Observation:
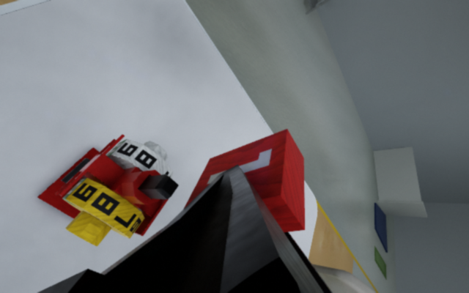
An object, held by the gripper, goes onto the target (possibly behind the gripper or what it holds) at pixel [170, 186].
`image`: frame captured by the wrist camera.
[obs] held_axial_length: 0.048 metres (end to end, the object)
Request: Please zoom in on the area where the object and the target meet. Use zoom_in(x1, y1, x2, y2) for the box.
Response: zoom_in(130, 90, 300, 260)
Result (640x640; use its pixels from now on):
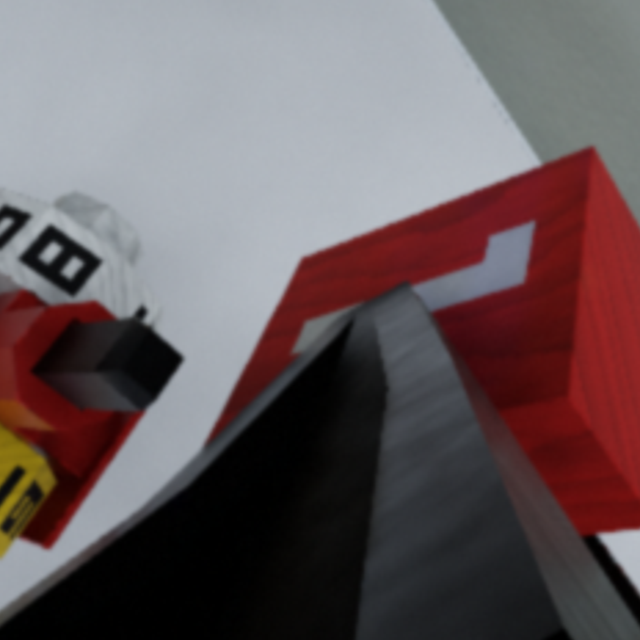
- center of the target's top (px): [154, 363]
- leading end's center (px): [293, 398]
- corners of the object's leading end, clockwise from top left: [301, 257], [369, 340], [283, 573], [183, 480]
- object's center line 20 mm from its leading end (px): [411, 366]
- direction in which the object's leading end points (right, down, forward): [-0.80, 0.32, 0.50]
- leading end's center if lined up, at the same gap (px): [290, 358]
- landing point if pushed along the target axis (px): [156, 395]

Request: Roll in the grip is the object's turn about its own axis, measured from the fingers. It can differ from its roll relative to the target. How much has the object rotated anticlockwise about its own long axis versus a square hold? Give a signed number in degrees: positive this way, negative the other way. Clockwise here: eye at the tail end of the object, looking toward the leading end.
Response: 1

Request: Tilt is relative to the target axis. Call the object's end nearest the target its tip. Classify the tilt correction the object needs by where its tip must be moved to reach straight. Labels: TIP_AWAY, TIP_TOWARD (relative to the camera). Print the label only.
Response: TIP_AWAY

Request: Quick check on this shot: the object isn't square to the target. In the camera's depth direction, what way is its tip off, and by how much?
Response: Toward the camera, 10°

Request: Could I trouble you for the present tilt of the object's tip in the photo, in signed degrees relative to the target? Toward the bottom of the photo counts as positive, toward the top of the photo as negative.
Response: +12°

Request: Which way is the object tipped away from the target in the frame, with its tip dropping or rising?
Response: dropping

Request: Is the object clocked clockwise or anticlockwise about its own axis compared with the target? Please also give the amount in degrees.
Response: 1° anticlockwise
